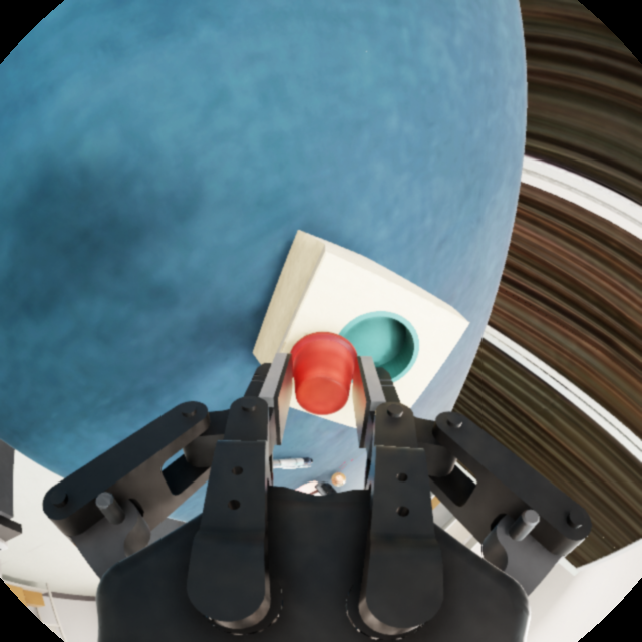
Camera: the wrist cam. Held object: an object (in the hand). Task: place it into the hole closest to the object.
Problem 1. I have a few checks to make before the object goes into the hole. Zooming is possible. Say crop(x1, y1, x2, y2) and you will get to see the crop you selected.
crop(140, 220, 460, 540)
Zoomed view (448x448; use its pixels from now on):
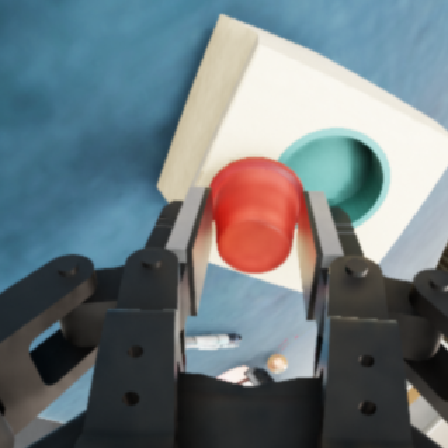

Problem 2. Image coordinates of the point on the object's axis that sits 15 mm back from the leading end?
(255, 226)

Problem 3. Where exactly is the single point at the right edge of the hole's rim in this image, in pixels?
(383, 176)

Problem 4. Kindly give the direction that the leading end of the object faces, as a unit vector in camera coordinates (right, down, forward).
[0.03, -0.42, 0.91]

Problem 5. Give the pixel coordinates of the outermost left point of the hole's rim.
(278, 194)

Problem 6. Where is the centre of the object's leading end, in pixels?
(256, 199)

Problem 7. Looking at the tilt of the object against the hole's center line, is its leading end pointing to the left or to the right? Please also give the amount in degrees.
1 degree right

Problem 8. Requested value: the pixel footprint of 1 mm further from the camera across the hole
2.5

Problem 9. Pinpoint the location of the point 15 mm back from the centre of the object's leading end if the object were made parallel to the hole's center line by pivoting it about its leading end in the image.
(256, 225)

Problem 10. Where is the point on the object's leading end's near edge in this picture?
(246, 156)

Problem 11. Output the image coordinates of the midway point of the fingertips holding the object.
(255, 225)

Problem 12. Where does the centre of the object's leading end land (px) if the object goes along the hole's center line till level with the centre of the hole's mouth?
(256, 197)

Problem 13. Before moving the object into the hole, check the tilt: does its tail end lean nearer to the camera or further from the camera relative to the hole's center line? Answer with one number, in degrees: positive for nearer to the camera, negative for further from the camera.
-1

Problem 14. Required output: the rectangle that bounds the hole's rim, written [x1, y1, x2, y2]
[277, 135, 383, 229]

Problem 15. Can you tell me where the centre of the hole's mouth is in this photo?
(331, 185)

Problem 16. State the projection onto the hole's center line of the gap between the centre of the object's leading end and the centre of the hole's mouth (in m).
0.0018

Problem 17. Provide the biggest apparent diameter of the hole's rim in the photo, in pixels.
108

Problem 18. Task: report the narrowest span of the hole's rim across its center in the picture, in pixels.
91
